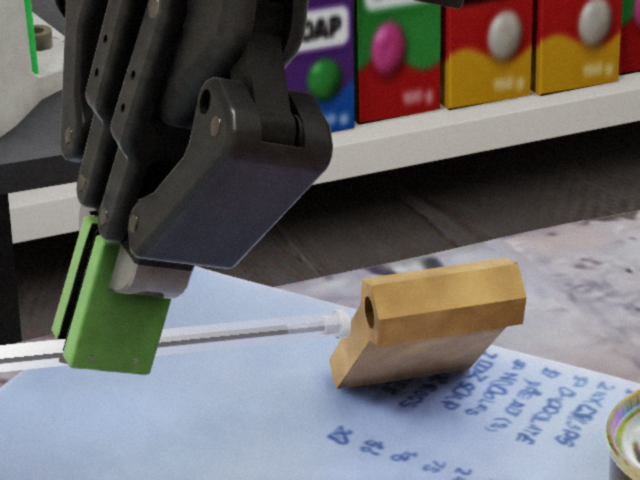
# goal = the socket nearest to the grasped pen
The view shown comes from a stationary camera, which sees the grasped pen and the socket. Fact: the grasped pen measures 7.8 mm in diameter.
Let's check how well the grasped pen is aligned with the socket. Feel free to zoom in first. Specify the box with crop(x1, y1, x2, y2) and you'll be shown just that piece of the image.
crop(210, 210, 420, 420)
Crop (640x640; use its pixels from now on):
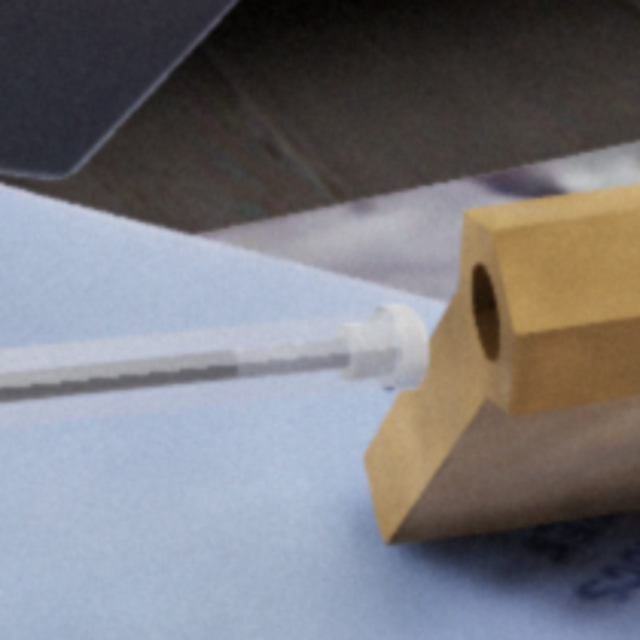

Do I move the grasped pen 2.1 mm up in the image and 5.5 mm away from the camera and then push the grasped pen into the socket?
Not yet. Swing the grasped pen's rear end 3° down in the image and 10° away from the camera, pivoting on its leading end. Then make that move, and push it straight in.

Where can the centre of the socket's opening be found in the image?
[485, 312]

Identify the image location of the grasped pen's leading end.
[414, 346]

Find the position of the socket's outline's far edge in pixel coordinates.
[473, 314]

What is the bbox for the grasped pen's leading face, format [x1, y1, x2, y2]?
[397, 303, 432, 388]

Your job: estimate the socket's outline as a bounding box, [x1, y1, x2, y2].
[471, 261, 500, 362]

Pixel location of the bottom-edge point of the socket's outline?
[493, 364]

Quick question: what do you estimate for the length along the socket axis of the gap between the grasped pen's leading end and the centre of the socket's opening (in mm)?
8.4

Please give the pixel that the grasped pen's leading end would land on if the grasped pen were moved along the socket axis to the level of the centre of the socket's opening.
[503, 332]
